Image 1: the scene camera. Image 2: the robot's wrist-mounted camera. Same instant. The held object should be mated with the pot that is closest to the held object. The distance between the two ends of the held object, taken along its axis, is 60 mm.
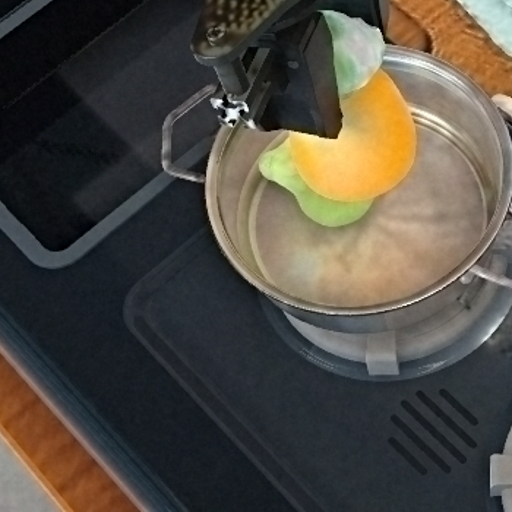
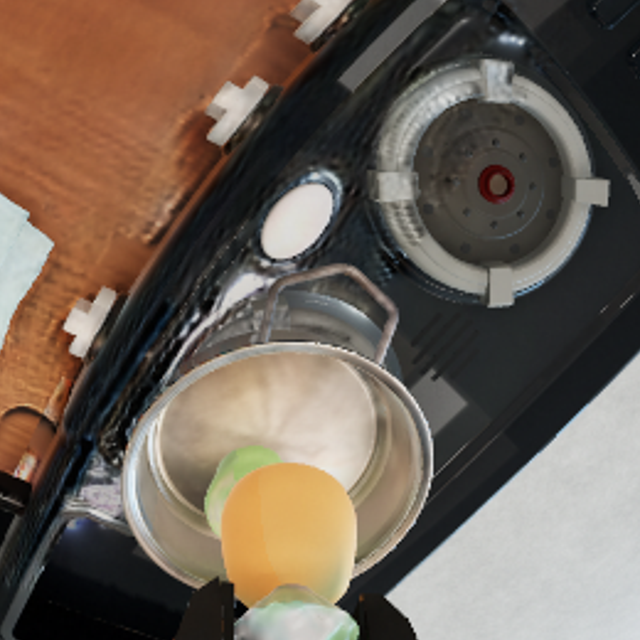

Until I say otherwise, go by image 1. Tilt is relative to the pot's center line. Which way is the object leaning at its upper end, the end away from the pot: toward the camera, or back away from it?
Back away from it

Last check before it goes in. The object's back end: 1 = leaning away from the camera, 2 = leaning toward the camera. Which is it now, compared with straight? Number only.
1

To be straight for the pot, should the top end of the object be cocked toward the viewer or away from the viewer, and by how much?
Toward the viewer, 9°

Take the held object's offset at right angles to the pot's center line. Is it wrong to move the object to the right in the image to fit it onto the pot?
Yes

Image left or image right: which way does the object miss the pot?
Image right

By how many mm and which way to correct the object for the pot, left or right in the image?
0.9 mm left
